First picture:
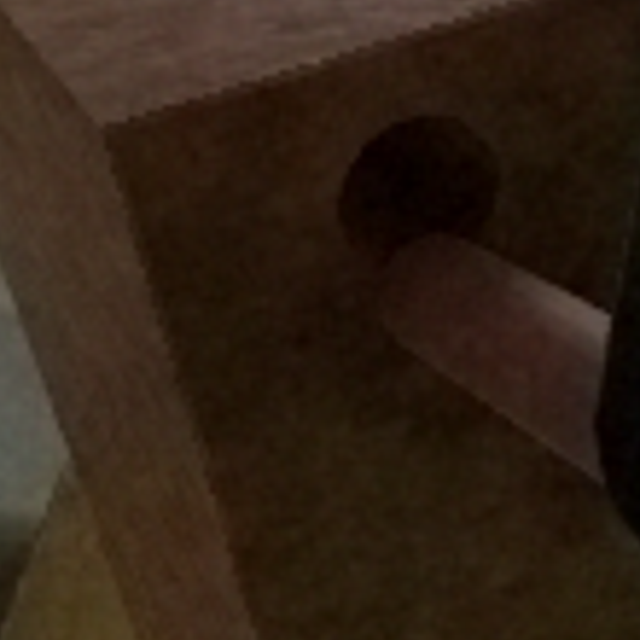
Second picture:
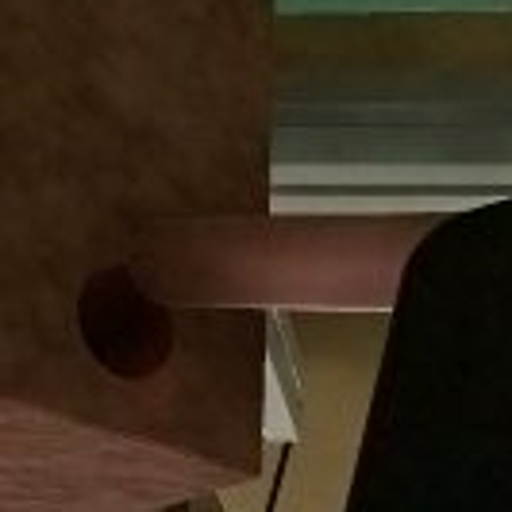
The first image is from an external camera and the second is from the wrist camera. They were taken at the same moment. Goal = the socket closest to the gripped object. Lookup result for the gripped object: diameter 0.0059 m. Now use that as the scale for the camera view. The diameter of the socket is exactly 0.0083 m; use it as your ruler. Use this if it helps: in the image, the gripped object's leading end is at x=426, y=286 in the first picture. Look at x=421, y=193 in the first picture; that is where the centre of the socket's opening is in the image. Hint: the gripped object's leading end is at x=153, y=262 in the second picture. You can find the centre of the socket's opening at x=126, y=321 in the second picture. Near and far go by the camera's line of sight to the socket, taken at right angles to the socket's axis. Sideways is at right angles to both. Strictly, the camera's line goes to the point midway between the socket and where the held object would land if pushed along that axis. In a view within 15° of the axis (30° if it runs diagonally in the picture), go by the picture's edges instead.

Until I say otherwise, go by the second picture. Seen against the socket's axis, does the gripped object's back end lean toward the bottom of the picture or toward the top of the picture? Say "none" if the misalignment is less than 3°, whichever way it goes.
Down
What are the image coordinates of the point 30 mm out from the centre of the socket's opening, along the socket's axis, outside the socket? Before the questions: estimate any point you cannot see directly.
x=445, y=189
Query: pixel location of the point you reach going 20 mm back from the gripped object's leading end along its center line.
x=350, y=262
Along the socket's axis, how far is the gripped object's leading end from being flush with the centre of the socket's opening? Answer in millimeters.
1.3 mm
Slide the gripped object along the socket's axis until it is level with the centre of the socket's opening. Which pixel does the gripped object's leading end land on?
x=141, y=268
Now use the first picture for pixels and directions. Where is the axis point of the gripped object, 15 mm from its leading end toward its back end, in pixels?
x=556, y=364
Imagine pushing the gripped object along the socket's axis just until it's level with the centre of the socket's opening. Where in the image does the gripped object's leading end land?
x=414, y=274
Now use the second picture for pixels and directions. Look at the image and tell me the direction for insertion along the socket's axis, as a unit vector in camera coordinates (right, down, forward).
[-0.66, 0.25, 0.71]
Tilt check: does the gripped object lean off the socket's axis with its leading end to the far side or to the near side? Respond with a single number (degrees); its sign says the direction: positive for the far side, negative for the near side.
8
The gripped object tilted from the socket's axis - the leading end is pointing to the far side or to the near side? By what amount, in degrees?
Far side, 8°
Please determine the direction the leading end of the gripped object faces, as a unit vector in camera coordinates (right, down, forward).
[-0.64, -0.03, 0.76]
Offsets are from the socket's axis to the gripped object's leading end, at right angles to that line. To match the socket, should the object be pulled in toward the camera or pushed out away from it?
Pulled in
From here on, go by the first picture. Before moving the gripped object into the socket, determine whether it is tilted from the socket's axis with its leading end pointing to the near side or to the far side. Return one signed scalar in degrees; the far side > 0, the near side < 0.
15
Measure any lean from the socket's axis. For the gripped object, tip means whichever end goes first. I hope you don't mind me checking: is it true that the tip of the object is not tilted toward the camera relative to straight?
Yes
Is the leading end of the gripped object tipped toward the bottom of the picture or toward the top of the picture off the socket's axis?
Down
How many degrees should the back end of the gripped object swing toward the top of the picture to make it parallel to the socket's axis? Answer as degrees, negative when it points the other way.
-7
